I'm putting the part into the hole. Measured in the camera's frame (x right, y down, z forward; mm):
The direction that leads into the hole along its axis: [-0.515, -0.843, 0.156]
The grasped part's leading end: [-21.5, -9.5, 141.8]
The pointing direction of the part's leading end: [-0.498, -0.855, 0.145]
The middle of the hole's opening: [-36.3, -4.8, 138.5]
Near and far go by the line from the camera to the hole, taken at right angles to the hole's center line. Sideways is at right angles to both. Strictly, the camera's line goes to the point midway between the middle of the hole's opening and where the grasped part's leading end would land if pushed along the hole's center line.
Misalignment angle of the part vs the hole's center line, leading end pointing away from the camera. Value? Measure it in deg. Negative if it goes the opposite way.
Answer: -0.8
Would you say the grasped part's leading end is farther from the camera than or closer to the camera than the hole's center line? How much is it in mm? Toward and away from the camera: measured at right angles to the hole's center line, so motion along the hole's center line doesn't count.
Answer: Farther, 1.5 mm
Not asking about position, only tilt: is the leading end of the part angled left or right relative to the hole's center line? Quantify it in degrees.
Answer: Right, 1.0°
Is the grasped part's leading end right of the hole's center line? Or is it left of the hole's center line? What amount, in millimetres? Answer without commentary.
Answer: Right, 15.5 mm
